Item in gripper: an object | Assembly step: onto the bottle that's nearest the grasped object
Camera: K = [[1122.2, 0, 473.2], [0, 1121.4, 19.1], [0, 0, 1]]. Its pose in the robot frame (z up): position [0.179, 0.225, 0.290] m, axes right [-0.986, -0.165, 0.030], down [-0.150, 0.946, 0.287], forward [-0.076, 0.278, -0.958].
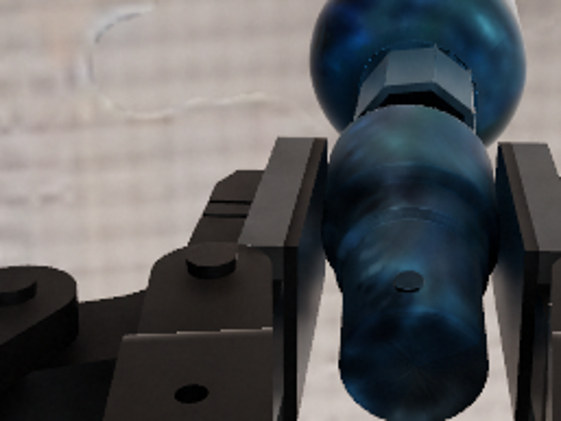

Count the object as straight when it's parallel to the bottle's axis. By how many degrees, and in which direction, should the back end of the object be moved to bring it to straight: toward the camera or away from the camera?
7.5°, toward the camera
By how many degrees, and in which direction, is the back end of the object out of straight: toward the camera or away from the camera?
7.5°, away from the camera
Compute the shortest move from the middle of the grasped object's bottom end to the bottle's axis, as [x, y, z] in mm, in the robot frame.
[0.0, -4.6, 0.0]
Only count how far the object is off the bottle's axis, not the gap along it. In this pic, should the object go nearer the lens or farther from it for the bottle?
Nearer
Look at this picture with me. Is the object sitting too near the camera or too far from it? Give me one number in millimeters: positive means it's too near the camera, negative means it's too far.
-5 mm
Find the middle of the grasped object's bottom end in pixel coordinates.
[411, 173]
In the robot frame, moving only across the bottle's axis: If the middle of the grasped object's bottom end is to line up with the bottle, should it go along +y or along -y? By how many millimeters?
5 mm -y
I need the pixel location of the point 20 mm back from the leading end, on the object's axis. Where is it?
[408, 254]
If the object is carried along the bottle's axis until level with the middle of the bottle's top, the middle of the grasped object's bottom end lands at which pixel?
[411, 169]
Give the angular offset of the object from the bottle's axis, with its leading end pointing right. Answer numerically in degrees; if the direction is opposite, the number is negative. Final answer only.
-0.7
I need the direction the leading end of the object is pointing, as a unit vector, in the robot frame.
[0.03, -0.13, -0.99]
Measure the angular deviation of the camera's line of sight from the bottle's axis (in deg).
22.8
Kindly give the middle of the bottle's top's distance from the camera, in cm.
16.8 cm
